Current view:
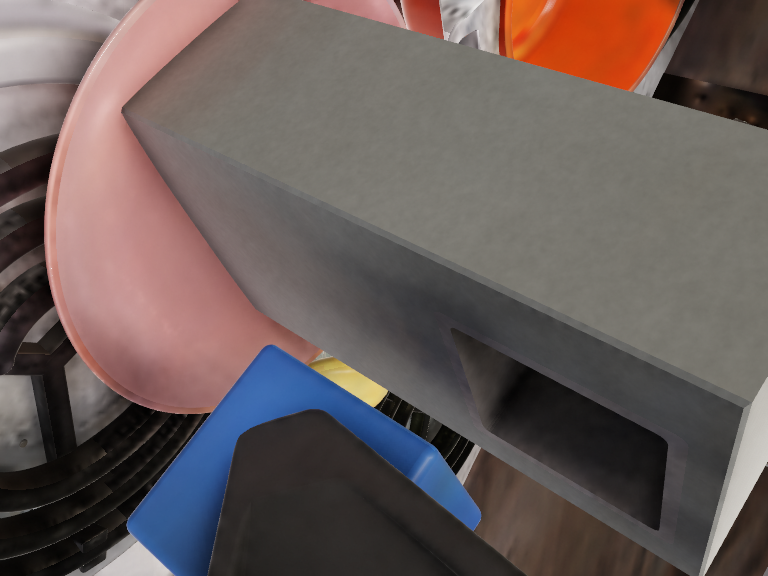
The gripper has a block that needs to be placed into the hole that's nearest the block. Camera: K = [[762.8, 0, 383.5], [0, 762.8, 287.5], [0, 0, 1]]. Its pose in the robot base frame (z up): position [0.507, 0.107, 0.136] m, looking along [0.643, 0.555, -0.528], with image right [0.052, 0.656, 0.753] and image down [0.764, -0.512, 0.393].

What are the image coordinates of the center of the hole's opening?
[558, 433]
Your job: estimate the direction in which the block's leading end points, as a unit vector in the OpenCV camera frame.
[0.58, -0.77, 0.27]
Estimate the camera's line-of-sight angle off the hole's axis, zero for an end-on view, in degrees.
71.2 degrees
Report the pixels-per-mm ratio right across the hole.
7.2
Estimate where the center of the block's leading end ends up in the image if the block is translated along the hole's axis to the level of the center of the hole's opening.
[447, 345]
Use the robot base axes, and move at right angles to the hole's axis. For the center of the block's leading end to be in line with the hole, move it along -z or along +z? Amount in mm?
+z, 17.9 mm
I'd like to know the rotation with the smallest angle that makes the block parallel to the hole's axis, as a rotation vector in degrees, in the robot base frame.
[0, 0, -5]
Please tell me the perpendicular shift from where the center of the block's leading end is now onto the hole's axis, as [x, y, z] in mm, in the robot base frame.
[9.0, 2.8, 17.9]
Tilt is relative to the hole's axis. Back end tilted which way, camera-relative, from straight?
Away from the camera.
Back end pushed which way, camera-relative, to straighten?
Toward the camera.
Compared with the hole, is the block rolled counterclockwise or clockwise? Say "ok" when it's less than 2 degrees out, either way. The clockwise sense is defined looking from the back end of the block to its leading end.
ok
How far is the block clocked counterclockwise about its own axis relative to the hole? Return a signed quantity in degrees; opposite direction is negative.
-1.1
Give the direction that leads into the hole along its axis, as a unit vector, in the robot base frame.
[-0.30, 0.95, 0.00]
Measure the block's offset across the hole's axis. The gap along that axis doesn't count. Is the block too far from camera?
No
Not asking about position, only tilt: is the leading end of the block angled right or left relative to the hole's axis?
Left
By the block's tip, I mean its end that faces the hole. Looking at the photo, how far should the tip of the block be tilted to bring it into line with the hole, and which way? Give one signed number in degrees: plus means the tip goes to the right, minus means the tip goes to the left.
2.2°
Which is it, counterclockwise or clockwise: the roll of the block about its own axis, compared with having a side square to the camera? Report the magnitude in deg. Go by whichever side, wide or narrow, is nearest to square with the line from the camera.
Counterclockwise, 25.7 degrees
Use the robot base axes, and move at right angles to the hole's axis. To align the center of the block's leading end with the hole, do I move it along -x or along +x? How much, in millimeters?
+x, 9.0 mm
